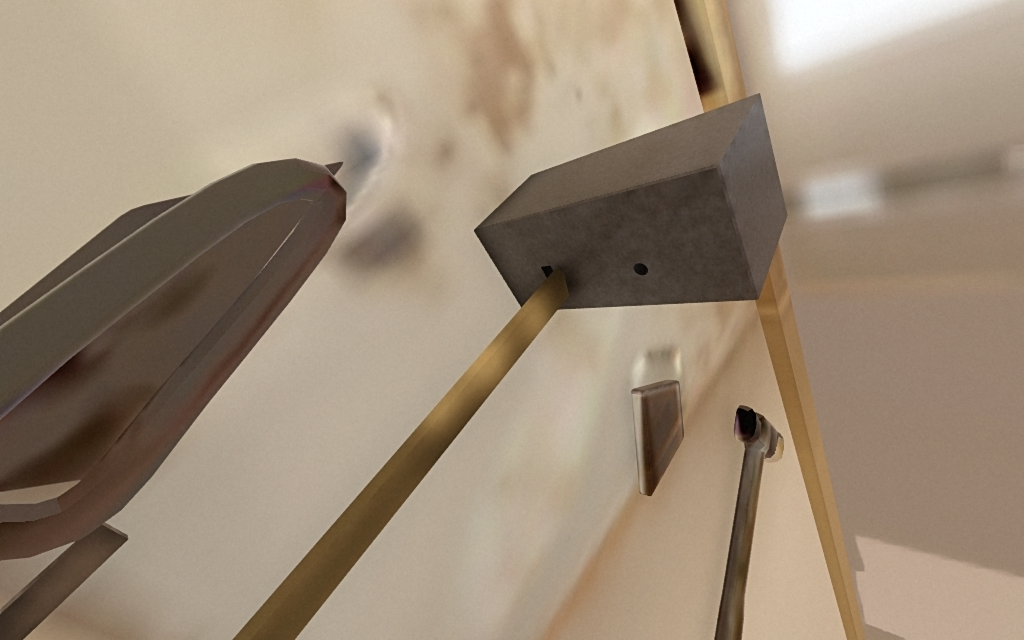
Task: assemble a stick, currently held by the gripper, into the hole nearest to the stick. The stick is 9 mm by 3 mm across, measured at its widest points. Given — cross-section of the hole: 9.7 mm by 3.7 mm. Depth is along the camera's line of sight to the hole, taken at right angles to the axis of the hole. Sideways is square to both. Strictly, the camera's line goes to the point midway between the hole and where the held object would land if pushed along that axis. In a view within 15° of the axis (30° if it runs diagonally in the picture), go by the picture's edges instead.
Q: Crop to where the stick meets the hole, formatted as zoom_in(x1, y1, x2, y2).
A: zoom_in(490, 240, 600, 350)
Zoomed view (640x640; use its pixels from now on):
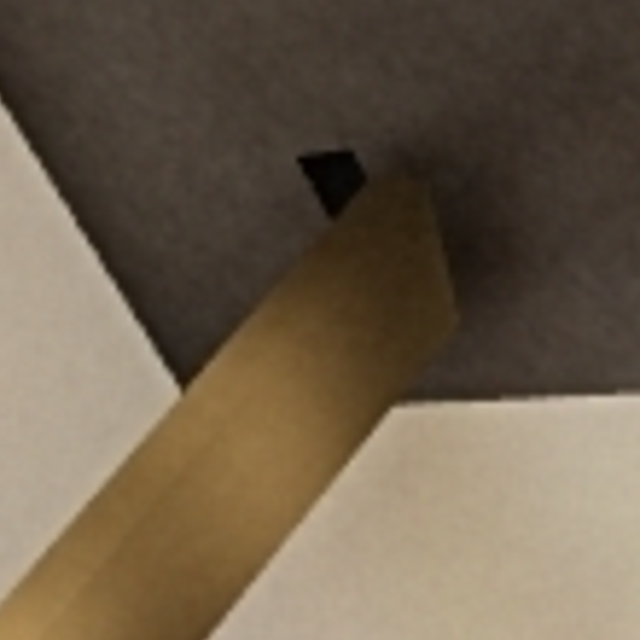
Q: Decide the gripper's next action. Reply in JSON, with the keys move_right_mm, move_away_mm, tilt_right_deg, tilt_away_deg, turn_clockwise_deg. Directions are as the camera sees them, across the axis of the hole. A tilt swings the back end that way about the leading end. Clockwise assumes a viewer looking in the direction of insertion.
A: {"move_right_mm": -2.8, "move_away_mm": 1.8, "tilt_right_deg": 2, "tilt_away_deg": -1, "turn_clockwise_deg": -16}
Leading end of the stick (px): (418, 248)
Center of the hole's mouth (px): (365, 229)
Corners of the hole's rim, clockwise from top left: (294, 156), (350, 148), (434, 301), (378, 305)
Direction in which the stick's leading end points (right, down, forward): [0.56, -0.64, 0.53]
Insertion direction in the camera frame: [0.53, -0.66, 0.54]
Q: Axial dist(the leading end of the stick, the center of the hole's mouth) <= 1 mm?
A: Yes
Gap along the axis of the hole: 0.4 mm
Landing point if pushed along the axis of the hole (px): (422, 244)
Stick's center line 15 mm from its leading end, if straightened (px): (271, 444)
